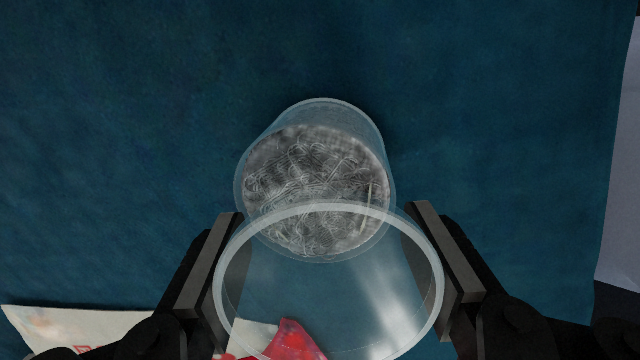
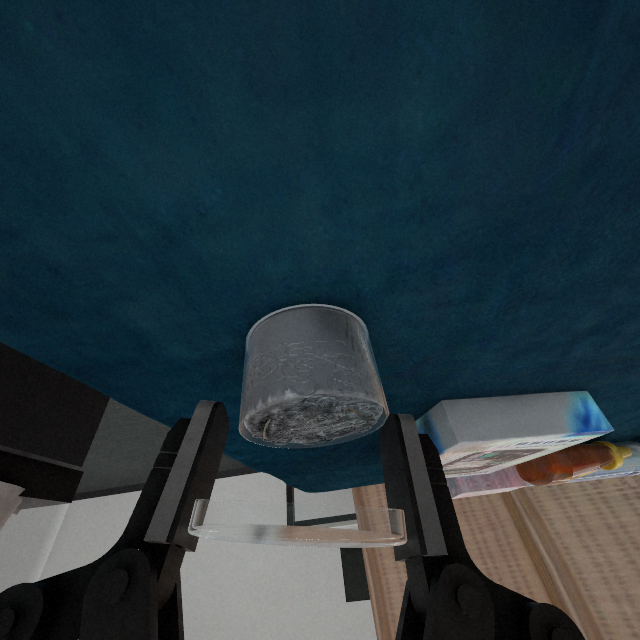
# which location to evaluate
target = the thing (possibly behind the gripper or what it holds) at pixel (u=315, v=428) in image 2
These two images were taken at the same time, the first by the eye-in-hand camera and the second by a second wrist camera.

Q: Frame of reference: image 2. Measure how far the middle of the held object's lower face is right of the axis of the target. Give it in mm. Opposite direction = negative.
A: -6.8
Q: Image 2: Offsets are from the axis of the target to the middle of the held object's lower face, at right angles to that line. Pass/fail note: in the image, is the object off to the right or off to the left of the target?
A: Off to the left
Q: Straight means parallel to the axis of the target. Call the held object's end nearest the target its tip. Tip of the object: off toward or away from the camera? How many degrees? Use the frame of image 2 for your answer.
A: Toward, 4.5°
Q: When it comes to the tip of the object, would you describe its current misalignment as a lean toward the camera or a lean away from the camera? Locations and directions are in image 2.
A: Toward
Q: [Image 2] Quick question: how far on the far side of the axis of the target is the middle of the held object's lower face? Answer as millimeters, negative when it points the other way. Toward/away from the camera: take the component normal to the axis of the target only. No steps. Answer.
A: -10.5
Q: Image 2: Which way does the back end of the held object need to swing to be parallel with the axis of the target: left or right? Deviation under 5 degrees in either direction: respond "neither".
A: right
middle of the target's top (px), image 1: (311, 203)
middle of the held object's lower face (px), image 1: (327, 283)
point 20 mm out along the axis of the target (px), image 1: (301, 242)
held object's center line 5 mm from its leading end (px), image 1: (328, 297)
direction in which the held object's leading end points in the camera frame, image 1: [-0.01, -0.39, 0.92]
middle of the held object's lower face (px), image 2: (300, 505)
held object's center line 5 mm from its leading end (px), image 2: (299, 526)
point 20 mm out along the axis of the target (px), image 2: (320, 487)
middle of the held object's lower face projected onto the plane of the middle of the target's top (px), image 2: (296, 420)
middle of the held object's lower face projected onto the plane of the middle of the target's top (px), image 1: (334, 227)
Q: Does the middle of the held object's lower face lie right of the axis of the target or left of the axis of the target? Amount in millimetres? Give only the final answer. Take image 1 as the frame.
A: right, 9.3 mm
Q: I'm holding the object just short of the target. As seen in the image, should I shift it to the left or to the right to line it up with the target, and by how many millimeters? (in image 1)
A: To the left, 9.3 mm
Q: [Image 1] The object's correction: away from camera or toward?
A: Toward the camera.
